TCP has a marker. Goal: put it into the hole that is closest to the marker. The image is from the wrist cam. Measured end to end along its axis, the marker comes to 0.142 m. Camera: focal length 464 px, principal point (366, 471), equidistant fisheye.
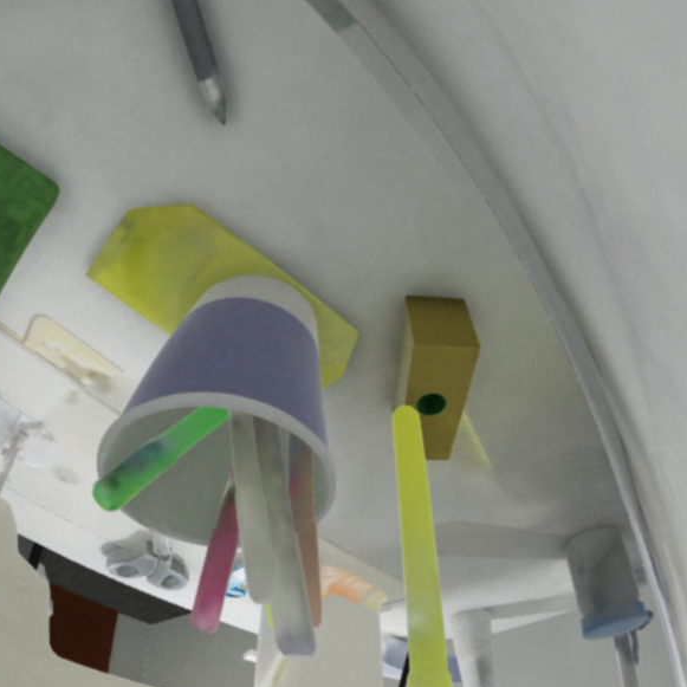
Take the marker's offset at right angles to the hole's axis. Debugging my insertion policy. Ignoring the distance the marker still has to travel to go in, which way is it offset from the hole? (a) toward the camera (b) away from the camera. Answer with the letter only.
a
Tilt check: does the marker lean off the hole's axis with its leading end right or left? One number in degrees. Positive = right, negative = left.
0.2
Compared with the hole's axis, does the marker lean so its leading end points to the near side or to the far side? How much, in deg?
0.6° to the far side
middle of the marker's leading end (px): (404, 411)
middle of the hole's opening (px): (431, 404)
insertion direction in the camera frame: [-0.03, -0.80, 0.59]
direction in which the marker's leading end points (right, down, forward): [-0.02, -0.80, 0.60]
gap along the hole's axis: 21 mm
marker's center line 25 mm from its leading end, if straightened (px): (410, 461)
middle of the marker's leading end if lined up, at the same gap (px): (437, 439)
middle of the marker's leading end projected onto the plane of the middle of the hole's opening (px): (400, 376)
